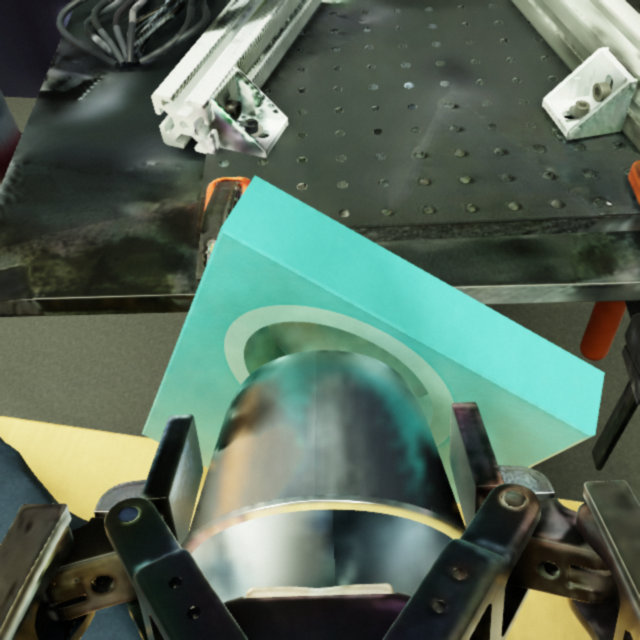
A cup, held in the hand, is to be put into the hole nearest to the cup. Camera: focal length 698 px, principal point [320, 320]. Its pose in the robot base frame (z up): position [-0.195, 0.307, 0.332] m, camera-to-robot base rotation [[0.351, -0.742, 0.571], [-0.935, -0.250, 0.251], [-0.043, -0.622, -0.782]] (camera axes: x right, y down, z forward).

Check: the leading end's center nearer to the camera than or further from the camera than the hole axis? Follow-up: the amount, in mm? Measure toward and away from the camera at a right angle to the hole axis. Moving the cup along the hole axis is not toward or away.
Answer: Nearer, 7.2 mm

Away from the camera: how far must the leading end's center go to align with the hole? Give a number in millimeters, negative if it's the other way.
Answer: 7.2

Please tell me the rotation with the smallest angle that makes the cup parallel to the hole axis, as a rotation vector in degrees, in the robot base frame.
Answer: [0, -5, -21]

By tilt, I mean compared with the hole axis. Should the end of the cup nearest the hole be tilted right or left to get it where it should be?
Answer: right

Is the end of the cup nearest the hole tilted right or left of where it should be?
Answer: left

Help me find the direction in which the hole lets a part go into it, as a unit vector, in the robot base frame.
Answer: [1.00, 0.00, 0.00]

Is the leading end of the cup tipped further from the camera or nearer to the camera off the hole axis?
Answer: Further

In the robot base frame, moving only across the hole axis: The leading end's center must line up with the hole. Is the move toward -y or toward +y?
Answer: +y

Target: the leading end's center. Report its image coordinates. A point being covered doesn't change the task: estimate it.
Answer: [324, 405]

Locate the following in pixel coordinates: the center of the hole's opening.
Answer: [335, 388]

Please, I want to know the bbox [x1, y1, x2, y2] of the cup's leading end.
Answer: [235, 346, 413, 453]

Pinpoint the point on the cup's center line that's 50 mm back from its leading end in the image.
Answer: [327, 556]

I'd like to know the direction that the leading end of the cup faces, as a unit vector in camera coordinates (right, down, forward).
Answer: [-0.01, -0.73, 0.69]

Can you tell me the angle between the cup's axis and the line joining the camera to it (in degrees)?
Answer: 54 deg

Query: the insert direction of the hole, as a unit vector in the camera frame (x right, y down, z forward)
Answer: [0.35, -0.74, 0.57]

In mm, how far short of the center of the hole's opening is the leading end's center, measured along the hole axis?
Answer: 11.6 mm

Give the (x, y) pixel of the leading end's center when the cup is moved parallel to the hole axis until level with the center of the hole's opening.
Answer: [336, 376]
